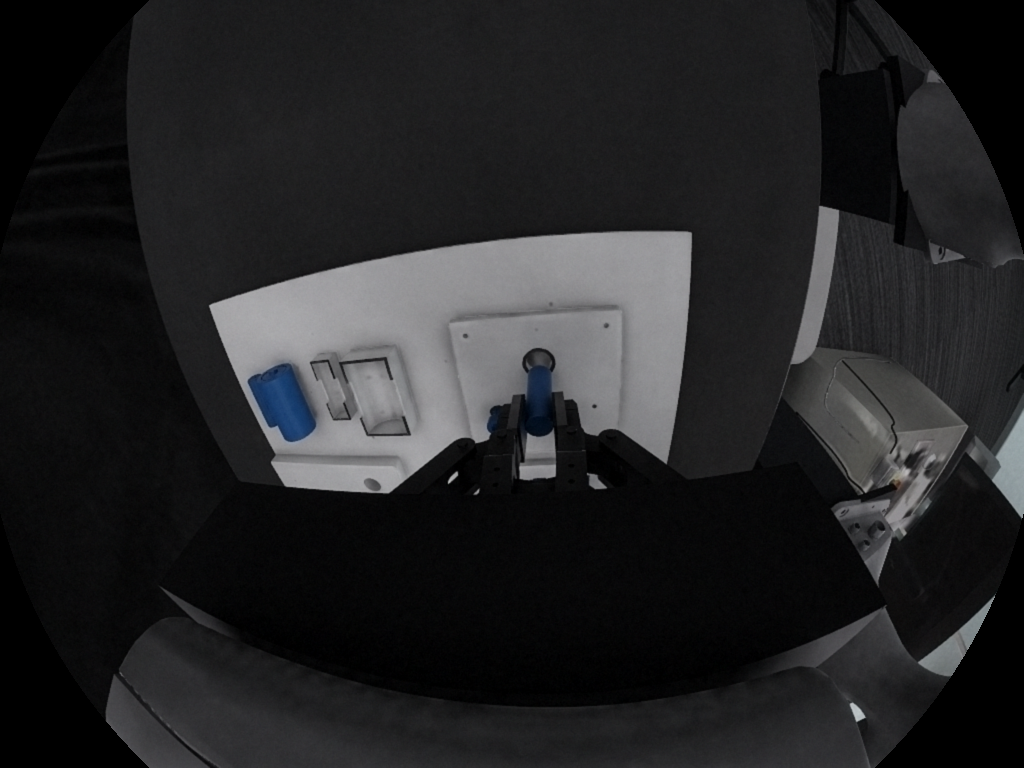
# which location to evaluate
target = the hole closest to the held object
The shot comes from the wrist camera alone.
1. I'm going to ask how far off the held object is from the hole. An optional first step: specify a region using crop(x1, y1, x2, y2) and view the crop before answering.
crop(470, 340, 580, 450)
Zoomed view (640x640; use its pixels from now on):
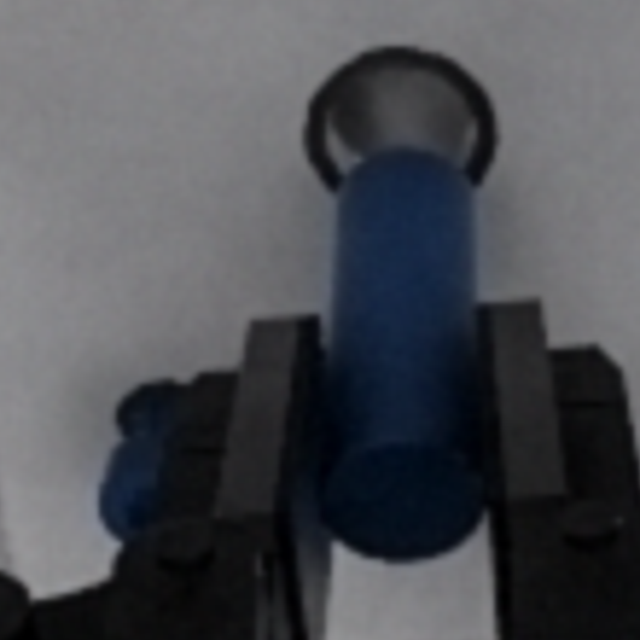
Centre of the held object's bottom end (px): (406, 205)
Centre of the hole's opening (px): (400, 134)
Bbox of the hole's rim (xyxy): [325, 67, 474, 199]
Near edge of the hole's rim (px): (400, 66)
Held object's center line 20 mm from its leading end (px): (404, 313)
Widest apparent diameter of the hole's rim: 151 px
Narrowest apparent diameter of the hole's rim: 132 px
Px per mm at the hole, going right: 8.8
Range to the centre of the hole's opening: 24.0 cm
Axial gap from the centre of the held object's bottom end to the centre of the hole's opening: 7.2 mm
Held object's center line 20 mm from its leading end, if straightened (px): (405, 301)
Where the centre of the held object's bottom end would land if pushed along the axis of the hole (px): (406, 174)
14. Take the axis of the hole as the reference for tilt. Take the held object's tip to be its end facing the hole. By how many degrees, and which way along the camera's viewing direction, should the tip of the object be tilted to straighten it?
4° away from the camera
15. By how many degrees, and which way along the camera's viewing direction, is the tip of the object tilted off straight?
4° toward the camera
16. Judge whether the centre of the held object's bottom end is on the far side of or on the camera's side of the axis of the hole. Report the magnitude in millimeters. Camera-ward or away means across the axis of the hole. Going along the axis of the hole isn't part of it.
5.2 mm to the far side
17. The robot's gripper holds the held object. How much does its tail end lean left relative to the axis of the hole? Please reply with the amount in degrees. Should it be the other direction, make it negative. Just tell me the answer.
0
